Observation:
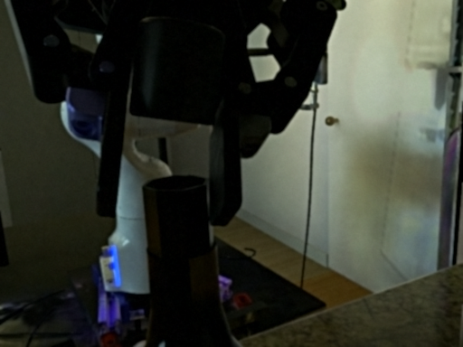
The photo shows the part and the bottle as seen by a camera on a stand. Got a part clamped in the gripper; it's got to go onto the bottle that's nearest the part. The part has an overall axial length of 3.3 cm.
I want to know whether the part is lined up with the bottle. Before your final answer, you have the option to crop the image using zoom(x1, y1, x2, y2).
zoom(10, 0, 270, 260)
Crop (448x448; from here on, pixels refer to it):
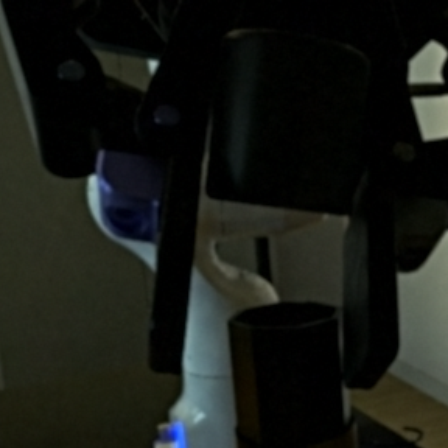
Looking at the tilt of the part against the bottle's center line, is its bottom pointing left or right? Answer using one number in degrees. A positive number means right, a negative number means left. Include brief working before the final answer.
Bottom at (278, 207)
30 mm back along its center line: (295, 62)
If it were straight, that would be at (267, 59)
The difference has a component of 27.9 px right
At about 4.93 px/mm, that's 27.9 / 4.93 = 5.7 mm
Its top leans asin(5.7 / 30) = 11° that way, so its bottom points left
So: -11
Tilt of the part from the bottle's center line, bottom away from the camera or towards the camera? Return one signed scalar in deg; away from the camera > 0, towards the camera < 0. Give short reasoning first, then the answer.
If it were straight, the part would be seen about 84° from end-on
It's seen about 90° from end-on
Its top leans 90 - 84 = 6° away from the camera, so its bottom points towards the camera
So: -6
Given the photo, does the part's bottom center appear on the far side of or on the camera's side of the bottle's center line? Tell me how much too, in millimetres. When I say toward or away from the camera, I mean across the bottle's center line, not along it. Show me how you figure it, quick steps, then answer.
Bottom at (278, 207), bottle at (286, 313)
Gap along the axis ≈ 23.1 mm
Pushed straight on, it lands at (286, 313)
Its miss has a component of 0.1 px towards the camera
Scale that way ≈ 1.07 px/mm
Offset = 0.1 / 1.07 = 0.1 mm
So: Camera's side, 0.1 mm
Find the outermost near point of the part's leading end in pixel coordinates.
(280, 208)
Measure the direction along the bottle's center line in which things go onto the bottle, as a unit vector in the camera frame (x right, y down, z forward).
[0.05, 0.97, 0.22]
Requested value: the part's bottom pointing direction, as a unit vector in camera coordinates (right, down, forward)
[-0.13, 0.99, 0.11]
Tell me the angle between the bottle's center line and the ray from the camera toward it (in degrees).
77 degrees
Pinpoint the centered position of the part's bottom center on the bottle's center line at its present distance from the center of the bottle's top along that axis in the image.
(278, 207)
